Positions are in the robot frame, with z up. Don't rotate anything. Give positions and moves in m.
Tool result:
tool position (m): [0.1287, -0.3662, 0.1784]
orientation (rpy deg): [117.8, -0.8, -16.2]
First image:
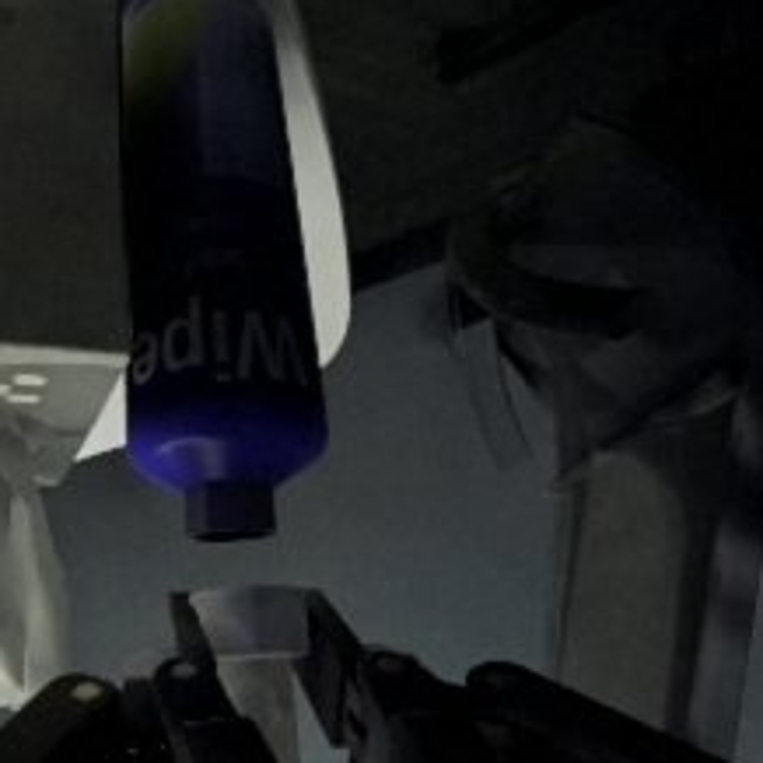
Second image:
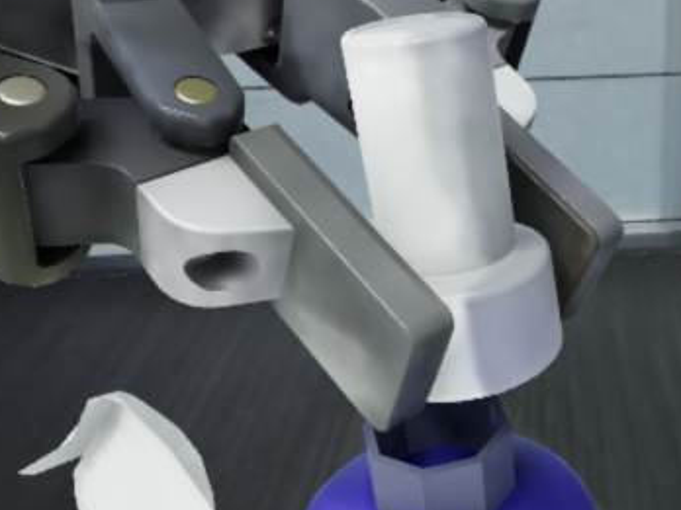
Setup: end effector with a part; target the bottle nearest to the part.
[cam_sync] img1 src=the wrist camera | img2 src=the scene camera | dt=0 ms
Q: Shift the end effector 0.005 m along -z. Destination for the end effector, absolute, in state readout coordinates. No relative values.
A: [0.1287, -0.3662, 0.1734]
